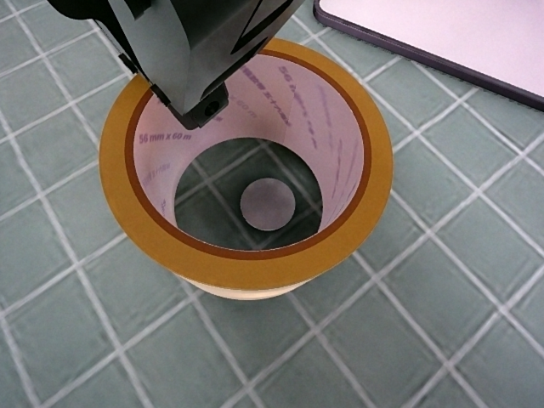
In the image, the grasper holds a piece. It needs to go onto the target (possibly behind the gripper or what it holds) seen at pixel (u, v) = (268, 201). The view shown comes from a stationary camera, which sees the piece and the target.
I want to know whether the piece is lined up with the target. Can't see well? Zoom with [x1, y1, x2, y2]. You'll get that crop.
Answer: [90, 60, 400, 370]
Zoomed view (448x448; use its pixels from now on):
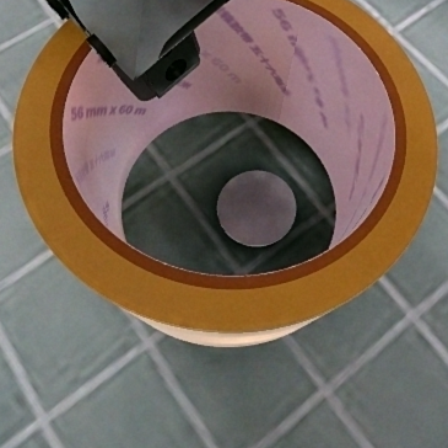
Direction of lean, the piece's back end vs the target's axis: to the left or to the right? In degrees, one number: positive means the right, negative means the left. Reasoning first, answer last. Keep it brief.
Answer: Bottom at (231, 202)
50 mm back along its center line: (234, 123)
If it were straight, that would be at (217, 128)
The difference has a component of 17.1 px to the right
At about 4.31 px/mm, that's 17.1 / 4.31 = 4.0 mm
Its back end leans asin(4.0 / 50) = 5° that way, so its bottom points to the left
Final answer: +5
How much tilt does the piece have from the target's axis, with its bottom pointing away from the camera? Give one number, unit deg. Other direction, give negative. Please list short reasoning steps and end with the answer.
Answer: If it were straight, the piece would be seen about 20° from end-on
It's seen about 22° from end-on
Its back end leans 22 - 20 = 2° further from the camera, so its bottom points nearer to the camera
Final answer: -2
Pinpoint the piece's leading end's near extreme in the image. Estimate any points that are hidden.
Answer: (243, 346)
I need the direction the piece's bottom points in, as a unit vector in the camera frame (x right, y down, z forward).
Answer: [-0.09, 0.36, 0.93]
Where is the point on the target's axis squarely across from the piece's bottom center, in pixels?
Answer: (256, 199)
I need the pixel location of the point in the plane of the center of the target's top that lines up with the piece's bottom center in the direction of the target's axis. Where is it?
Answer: (232, 207)
